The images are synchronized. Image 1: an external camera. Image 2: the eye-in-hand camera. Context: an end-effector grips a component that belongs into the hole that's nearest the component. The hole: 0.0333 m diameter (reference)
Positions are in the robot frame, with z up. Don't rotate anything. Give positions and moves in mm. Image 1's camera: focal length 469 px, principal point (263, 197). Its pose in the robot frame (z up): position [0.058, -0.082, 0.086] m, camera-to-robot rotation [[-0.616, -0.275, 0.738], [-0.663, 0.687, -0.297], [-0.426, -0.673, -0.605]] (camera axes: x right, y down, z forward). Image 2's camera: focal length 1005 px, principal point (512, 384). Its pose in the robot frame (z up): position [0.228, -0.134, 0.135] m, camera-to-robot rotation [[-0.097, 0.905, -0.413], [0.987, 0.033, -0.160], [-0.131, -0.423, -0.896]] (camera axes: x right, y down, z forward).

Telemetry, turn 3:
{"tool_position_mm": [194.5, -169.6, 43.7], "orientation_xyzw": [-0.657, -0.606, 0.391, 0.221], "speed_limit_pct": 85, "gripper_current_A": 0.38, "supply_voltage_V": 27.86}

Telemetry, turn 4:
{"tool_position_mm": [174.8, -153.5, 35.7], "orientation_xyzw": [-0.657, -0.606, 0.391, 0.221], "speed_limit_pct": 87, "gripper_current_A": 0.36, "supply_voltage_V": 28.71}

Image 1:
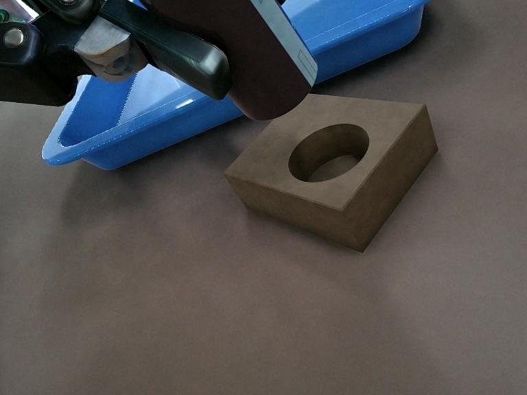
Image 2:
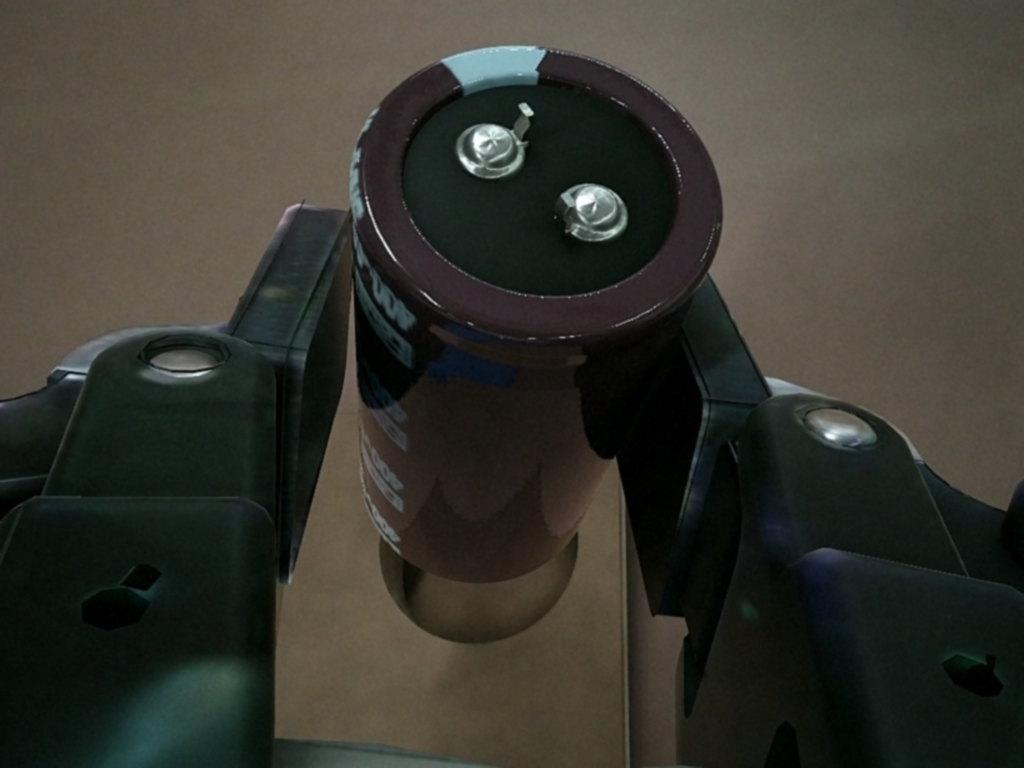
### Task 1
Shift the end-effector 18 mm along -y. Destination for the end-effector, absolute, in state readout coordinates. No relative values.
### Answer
[174.8, -171.5, 35.7]
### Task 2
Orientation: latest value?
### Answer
[-0.657, -0.606, 0.391, 0.221]
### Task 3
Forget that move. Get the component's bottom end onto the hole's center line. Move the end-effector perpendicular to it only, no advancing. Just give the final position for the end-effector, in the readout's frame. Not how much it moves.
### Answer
[173.8, -159.4, 35.7]
